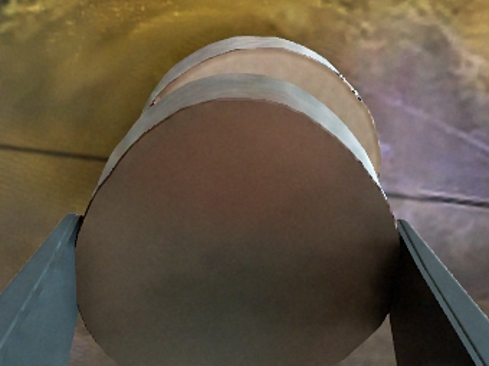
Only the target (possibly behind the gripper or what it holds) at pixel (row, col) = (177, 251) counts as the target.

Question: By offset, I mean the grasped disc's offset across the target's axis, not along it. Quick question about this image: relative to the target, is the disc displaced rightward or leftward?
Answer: It's displaced leftward.
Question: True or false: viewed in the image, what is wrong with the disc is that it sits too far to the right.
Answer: False
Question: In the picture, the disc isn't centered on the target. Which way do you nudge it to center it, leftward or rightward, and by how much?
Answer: Rightward, 4 mm
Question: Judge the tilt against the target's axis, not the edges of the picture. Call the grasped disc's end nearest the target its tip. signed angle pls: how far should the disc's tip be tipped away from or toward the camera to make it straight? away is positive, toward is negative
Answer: +3°
